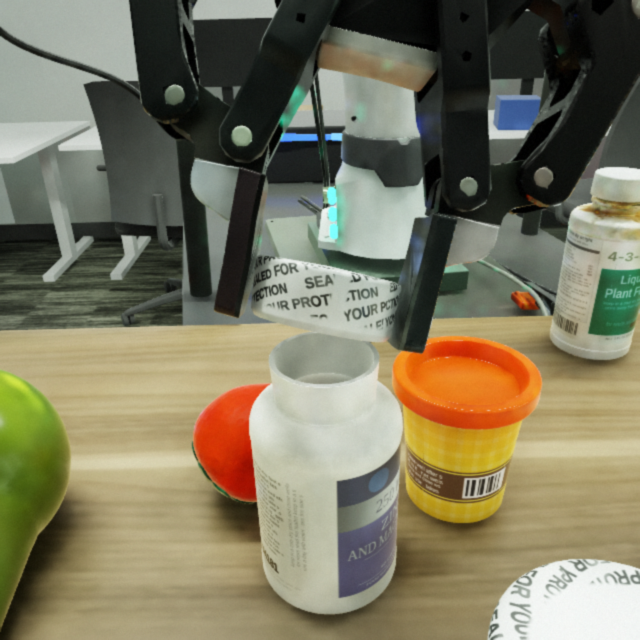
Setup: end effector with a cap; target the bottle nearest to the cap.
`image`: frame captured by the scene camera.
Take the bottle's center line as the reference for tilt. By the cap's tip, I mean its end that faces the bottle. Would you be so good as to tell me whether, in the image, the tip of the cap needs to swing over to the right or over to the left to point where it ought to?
It needs to swing 12.3° over to the right.

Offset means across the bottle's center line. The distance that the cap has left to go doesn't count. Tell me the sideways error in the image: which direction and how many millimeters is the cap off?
Left, 0.8 mm

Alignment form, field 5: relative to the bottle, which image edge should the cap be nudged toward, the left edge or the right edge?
Right edge

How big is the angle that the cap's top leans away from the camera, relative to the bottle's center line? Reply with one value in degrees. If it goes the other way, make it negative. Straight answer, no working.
23.1

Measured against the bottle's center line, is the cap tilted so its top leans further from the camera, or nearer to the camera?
further

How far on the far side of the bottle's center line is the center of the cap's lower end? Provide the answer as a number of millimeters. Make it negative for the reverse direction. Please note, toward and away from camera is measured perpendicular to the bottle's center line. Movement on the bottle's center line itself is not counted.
-1.8

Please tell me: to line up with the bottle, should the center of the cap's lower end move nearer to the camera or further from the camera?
further

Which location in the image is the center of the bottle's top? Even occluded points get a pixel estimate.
(323, 356)

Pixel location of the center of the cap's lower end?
(320, 328)

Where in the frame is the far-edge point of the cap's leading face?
(314, 322)

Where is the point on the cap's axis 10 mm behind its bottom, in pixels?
(327, 292)

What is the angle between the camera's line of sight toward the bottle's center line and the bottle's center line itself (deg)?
59.2°

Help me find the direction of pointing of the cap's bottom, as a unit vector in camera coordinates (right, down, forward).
[-0.19, 0.98, 0.07]

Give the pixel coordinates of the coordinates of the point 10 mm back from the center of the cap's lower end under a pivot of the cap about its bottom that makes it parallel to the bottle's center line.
(319, 295)

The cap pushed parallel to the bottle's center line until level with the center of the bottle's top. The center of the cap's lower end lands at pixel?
(321, 359)
